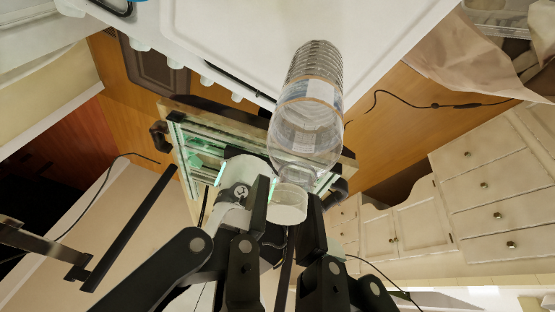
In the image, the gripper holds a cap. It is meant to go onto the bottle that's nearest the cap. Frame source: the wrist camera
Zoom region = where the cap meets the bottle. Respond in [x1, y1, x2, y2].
[230, 140, 340, 250]
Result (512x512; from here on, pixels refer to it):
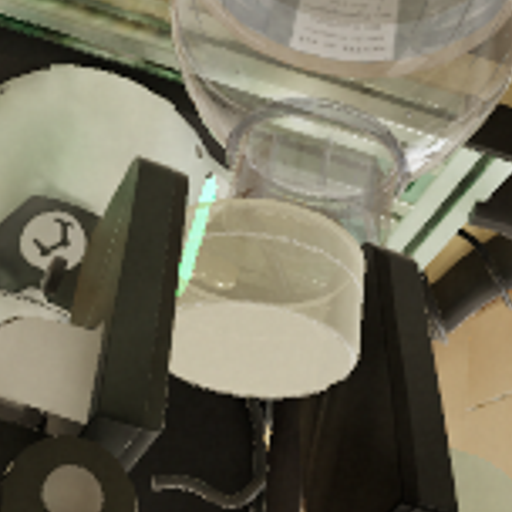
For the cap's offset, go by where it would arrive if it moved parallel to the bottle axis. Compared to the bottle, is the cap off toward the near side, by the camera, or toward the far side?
Toward the near side, 11 mm.
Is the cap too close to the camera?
Yes.
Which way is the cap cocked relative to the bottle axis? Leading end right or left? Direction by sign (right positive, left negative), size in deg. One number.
-5
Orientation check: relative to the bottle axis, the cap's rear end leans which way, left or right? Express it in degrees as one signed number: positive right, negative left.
5
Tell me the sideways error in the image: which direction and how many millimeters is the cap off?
Left, 6 mm
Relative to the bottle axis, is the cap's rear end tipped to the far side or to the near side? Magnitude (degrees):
1 deg to the near side
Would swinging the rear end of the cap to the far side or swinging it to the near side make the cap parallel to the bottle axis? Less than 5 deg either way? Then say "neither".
neither
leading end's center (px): [257, 258]
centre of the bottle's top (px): [305, 226]
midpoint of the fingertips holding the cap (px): [248, 245]
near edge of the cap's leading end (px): [266, 198]
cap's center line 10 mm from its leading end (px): [249, 329]
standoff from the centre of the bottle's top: 13 mm
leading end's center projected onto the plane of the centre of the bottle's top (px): [274, 177]
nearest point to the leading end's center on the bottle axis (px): [291, 304]
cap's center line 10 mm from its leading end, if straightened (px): [242, 328]
